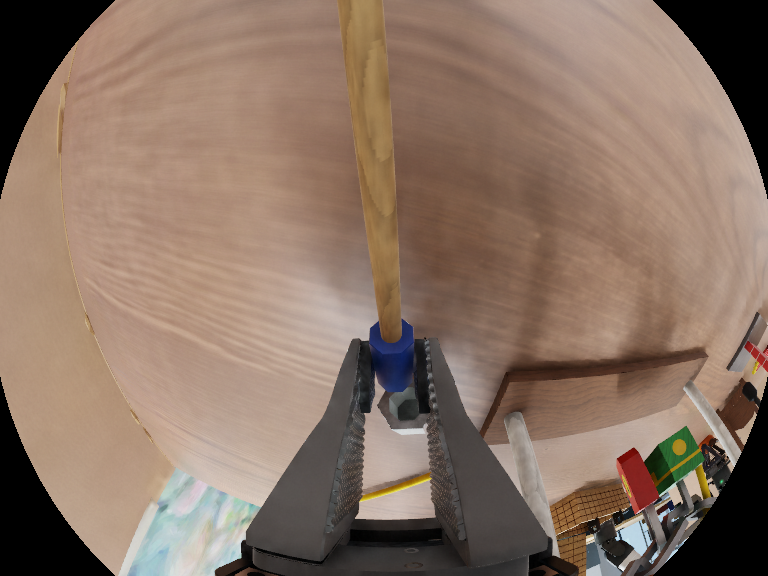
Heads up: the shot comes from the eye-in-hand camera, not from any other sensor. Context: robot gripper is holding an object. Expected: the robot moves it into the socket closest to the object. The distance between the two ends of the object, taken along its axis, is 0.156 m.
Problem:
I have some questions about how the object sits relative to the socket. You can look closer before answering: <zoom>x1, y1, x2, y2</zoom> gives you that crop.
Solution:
<zoom>300, 280, 470, 450</zoom>
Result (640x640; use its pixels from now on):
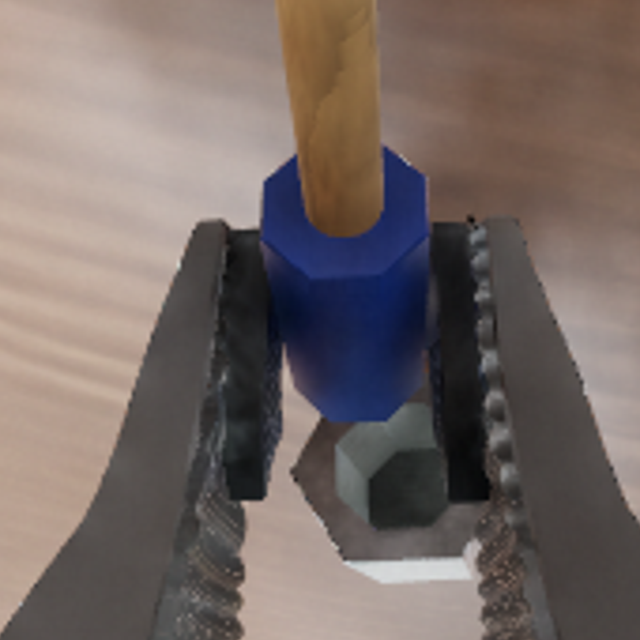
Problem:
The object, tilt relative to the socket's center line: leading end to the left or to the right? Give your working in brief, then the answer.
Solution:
Leading end at x=358, y=365
50 mm back along its center line: x=335, y=106
If it were straight, that would be at x=270, y=189
The difference has a component of 62.5 px to the right
At about 12.99 px/mm, that's 62.5 / 12.99 = 4.8 mm
Its tail end leans asin(4.8 / 50) = 6° that way, so its leading end points to the left
=> left
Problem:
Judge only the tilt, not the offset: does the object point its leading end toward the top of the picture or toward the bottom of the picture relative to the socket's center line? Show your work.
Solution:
Leading end at x=358, y=365
50 mm back along its center line: x=335, y=106
If it were straight, that would be at x=270, y=189
The difference has a component of 82.5 px toward the top of the picture
At about 11.63 px/mm, that's 82.5 / 11.63 = 7.1 mm
Its tail end leans asin(7.1 / 50) = 8° that way, so its leading end points toward the bottom of the picture
=> down
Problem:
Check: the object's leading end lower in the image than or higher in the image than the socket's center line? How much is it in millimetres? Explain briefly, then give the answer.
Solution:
Leading end at x=358, y=365, socket at x=400, y=466
Gap along the axis ≈ 13.5 mm
Pushed straight in, it lands at x=371, y=391
Its miss has a component of 75.8 px toward the top of the picture
Scale that way ≈ 7.45 px/mm
Offset = 75.8 / 7.45 = 10.2 mm
=> higher, 10.2 mm
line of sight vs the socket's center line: 11°
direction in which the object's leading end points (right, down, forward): [0.07, 0.67, 0.74]
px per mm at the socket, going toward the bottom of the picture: 7.6
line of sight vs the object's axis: 24°
